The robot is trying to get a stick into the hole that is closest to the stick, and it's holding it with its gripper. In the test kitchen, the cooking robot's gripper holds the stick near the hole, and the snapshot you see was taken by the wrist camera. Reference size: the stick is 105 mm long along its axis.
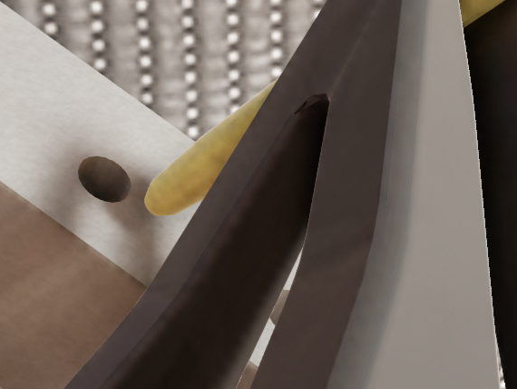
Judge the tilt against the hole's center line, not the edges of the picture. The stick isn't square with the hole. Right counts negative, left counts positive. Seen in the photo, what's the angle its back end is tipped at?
-13°
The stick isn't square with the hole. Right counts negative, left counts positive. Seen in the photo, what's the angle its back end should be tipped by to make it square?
13°
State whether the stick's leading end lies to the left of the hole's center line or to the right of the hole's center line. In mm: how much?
7.1 mm right
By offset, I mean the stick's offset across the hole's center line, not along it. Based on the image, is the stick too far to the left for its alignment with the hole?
No
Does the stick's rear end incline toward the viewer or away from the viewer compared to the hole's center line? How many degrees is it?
7° toward
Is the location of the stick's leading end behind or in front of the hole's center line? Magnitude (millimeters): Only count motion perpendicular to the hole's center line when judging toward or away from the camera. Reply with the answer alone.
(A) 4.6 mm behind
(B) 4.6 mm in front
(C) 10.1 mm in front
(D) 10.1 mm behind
B
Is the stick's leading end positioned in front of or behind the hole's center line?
In front
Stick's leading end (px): [155, 204]
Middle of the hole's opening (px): [104, 179]
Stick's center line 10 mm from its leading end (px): [193, 176]
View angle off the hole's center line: 37°
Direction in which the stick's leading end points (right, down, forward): [-0.59, 0.42, 0.69]
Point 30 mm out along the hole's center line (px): [179, 32]
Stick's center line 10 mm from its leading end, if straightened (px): [181, 159]
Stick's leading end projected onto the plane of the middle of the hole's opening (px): [139, 230]
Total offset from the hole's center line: 8.4 mm
